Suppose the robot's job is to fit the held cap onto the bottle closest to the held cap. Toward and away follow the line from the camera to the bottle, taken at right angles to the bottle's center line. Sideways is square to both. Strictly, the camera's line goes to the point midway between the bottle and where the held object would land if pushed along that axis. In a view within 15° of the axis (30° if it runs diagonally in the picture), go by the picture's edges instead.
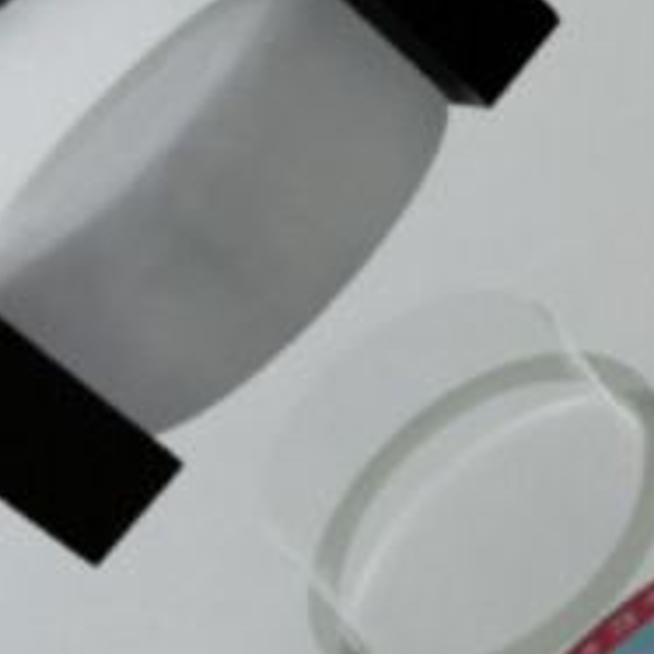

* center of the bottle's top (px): (411, 422)
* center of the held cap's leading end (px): (279, 251)
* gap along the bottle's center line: 16.6 mm
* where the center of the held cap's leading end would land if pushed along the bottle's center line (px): (419, 417)
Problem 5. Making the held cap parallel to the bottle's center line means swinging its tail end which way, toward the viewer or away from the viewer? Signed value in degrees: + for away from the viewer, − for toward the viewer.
-15
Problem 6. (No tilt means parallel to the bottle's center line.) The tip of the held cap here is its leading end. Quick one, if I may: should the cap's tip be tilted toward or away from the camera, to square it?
Away
